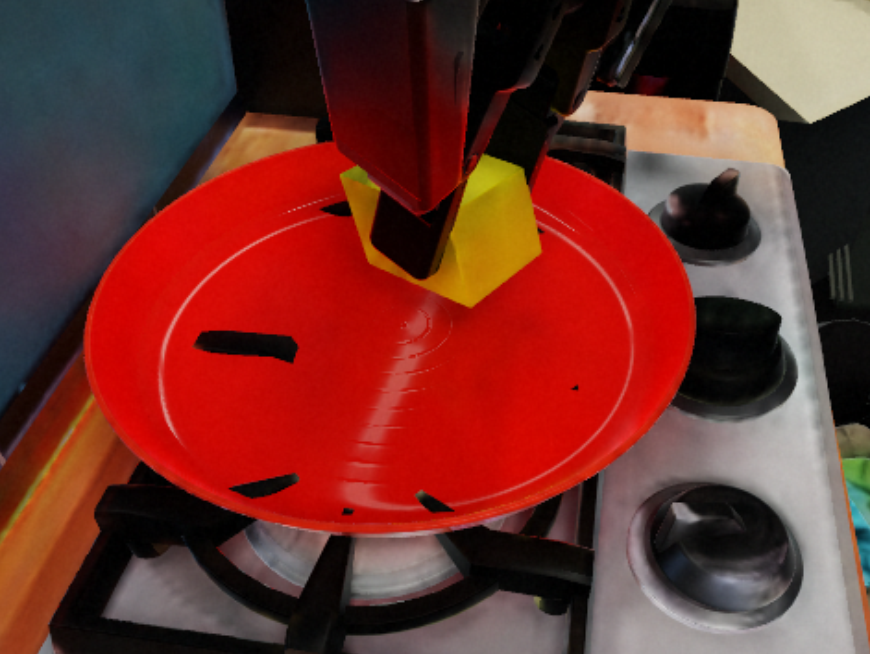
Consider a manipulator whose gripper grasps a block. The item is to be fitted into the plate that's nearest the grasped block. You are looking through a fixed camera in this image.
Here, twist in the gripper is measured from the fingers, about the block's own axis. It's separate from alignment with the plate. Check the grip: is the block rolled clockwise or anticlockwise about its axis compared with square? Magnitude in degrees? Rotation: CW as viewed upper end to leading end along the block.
Clockwise, 1°
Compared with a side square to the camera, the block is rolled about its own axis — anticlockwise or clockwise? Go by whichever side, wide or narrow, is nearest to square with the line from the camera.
Clockwise
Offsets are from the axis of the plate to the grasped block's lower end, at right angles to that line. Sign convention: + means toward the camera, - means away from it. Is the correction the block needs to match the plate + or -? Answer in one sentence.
The correction is +.
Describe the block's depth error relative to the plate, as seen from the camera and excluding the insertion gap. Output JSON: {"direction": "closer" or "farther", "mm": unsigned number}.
{"direction": "farther", "mm": 8.7}
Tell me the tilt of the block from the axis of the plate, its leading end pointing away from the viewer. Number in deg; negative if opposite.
-5
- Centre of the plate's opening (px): (398, 285)
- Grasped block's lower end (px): (456, 258)
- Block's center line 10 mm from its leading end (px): (457, 229)
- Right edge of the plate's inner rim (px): (680, 272)
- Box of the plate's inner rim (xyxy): [92, 138, 688, 521]
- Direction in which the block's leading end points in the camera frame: [-0.06, 0.71, 0.70]
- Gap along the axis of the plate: 0.0030 m
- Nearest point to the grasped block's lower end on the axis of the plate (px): (397, 278)
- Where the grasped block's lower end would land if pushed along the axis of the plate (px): (456, 265)
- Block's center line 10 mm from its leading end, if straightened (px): (455, 231)
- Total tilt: 6°
